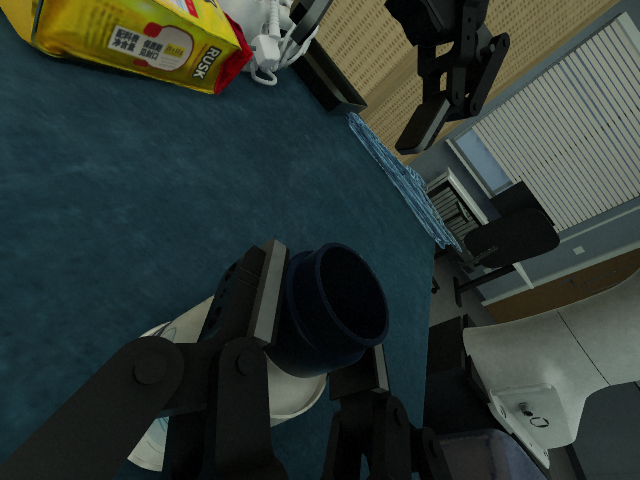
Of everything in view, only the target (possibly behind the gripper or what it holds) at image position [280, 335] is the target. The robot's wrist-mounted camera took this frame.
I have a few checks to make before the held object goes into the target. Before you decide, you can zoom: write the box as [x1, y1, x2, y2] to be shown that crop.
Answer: [120, 160, 440, 480]
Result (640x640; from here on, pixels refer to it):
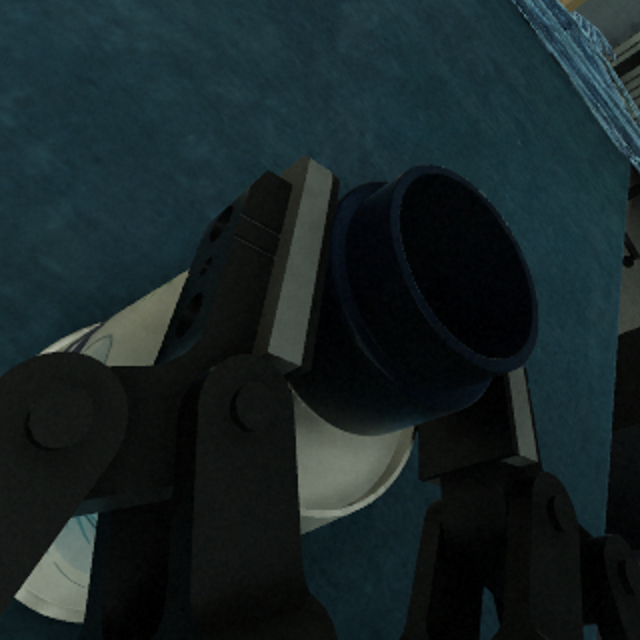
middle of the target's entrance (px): [321, 351]
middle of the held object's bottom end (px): [351, 321]
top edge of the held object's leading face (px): [307, 227]
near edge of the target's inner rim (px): [204, 416]
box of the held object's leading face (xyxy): [258, 225, 425, 437]
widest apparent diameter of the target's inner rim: 286 px
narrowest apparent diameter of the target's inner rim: 219 px
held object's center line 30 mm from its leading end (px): [466, 261]
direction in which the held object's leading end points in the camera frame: [-0.68, 0.49, 0.54]
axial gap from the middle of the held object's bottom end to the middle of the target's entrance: 5 mm
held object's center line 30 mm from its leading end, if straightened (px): [465, 258]
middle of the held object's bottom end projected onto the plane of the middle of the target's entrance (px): [335, 330]
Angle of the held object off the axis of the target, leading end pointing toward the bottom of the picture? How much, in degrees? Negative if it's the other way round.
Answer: -0.9
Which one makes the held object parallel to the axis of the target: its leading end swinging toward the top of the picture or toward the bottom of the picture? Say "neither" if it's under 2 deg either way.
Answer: neither
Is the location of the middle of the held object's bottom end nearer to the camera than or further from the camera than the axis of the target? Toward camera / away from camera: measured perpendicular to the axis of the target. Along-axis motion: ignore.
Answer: further
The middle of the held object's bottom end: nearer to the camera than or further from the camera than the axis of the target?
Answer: further
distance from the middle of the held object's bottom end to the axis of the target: 6 mm
